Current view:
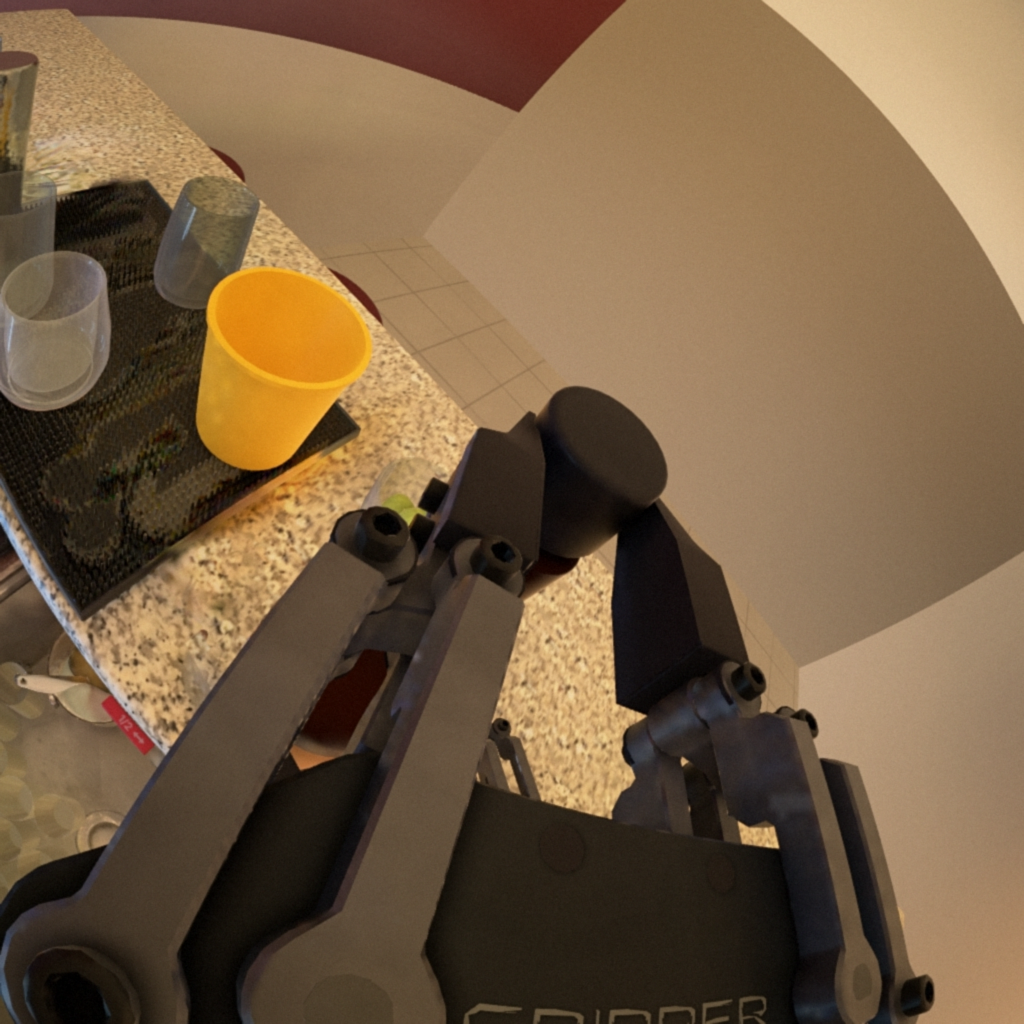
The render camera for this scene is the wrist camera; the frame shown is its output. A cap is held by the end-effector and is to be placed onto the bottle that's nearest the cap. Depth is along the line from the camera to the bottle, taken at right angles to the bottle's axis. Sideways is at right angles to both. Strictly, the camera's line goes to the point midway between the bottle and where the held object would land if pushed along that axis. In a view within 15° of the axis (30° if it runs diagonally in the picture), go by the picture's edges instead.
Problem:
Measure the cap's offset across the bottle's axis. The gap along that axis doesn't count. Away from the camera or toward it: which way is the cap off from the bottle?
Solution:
away

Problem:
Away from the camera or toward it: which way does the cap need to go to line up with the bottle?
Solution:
toward

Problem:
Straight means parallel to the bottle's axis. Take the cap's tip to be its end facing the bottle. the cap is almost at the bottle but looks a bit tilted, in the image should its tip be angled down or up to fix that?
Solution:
its tip should be angled up.
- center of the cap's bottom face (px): (554, 500)
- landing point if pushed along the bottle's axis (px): (545, 507)

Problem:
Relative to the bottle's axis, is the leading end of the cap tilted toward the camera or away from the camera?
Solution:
away

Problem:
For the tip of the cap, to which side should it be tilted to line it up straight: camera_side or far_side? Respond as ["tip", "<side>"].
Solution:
["tip", "camera_side"]
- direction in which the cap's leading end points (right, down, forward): [-0.47, 0.54, 0.70]
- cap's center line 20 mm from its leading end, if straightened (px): (614, 454)
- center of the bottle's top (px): (540, 519)
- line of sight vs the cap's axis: 50°
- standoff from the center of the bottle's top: 3 mm
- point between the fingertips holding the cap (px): (583, 447)
